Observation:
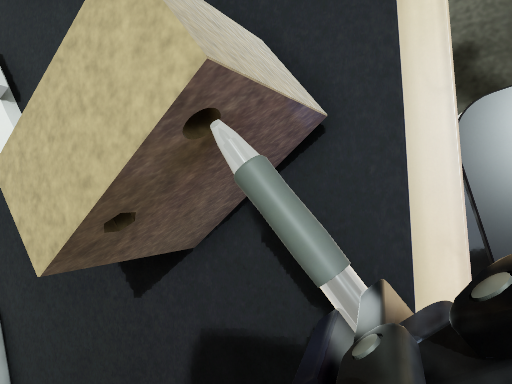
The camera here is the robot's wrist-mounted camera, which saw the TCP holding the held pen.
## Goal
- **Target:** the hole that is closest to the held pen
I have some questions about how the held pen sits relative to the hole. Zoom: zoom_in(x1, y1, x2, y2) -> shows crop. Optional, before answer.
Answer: zoom_in(140, 60, 310, 230)
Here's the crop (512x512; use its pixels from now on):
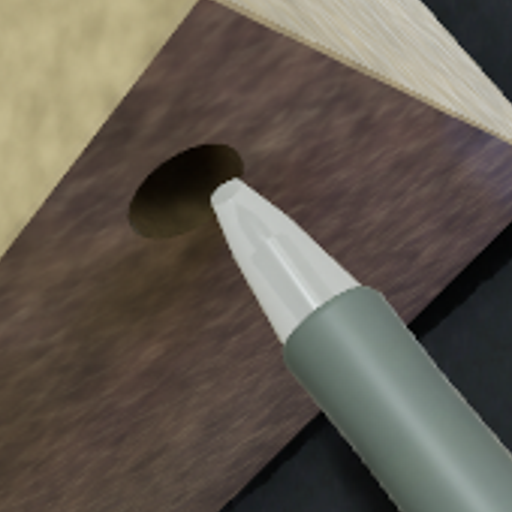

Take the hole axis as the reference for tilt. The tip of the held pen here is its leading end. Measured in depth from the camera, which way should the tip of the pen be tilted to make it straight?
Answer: Away from the camera

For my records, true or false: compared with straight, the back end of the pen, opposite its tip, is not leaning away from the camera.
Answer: False

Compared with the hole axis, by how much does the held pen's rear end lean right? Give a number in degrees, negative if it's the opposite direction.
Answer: 2

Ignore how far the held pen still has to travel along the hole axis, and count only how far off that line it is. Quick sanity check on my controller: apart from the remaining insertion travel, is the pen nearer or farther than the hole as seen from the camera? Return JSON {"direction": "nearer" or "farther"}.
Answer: {"direction": "farther"}

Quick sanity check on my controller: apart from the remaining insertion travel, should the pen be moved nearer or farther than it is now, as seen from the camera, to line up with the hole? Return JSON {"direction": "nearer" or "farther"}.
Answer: {"direction": "nearer"}

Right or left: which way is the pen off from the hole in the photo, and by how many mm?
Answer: Right, 3.2 mm

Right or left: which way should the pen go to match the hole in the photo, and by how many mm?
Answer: Left, 3.2 mm

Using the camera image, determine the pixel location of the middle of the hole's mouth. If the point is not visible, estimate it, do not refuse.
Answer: (186, 193)

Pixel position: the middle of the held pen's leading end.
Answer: (226, 192)

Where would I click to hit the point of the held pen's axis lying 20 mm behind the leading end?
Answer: (344, 345)

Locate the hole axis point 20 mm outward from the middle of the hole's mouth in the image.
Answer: (296, 348)

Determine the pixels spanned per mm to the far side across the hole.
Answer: 5.8

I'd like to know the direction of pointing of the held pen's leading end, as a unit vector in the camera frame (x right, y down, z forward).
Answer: [-0.59, -0.77, 0.24]

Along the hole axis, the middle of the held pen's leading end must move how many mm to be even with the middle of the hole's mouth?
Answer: 0.5 mm

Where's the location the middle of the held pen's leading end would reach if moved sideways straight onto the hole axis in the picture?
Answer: (189, 196)

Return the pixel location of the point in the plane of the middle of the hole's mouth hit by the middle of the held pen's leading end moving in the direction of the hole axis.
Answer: (223, 188)
